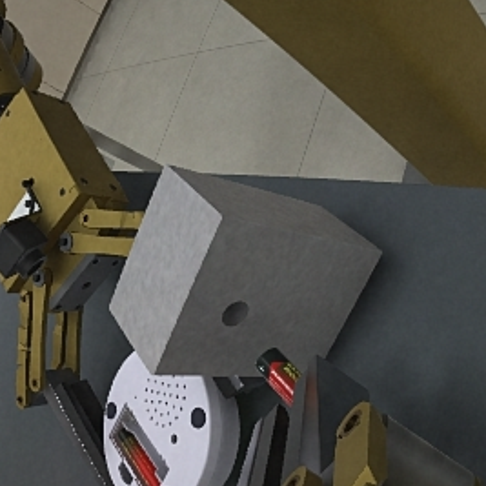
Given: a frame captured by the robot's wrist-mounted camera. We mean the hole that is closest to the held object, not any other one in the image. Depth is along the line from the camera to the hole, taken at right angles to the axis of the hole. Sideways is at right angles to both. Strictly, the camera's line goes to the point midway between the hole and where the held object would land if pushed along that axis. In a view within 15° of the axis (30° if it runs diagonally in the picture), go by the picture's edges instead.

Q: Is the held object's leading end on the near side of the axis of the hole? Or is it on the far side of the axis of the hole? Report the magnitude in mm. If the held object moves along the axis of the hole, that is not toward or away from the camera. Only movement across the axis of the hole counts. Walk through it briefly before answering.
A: Leading end at [264, 356], hole at [235, 314]
Gap along the axis ≈ 20.1 mm
Pushed straight in, it lands at [235, 323]
Its miss has a component of 6.8 px to the far side
Scale that way ≈ 1.81 px/mm
Offset = 6.8 / 1.81 = 3.8 mm
Answer: far side, 3.8 mm

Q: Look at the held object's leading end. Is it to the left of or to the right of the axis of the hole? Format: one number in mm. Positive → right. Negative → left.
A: -2.3

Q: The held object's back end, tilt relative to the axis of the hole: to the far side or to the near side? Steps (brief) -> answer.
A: If it were straight, the held object would be seen about 53° from end-on
It's seen about 65° from end-on
Its back end leans 65 - 53 = 12° to the far side, so its leading end points to the near side
Answer: far side

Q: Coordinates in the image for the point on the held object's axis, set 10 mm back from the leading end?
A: [282, 375]

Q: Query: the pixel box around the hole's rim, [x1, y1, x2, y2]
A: [221, 301, 248, 326]

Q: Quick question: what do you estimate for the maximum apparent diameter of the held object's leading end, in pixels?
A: 30 px

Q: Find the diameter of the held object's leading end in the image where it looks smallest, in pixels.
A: 12 px

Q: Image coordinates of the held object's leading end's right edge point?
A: [275, 346]

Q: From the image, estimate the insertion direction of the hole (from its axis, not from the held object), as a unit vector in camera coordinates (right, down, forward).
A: [-0.56, -0.49, 0.67]

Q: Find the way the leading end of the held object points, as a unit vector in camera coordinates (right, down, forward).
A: [-0.63, -0.59, 0.50]

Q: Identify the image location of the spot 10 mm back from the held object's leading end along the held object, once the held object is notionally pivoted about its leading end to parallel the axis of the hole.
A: [280, 373]
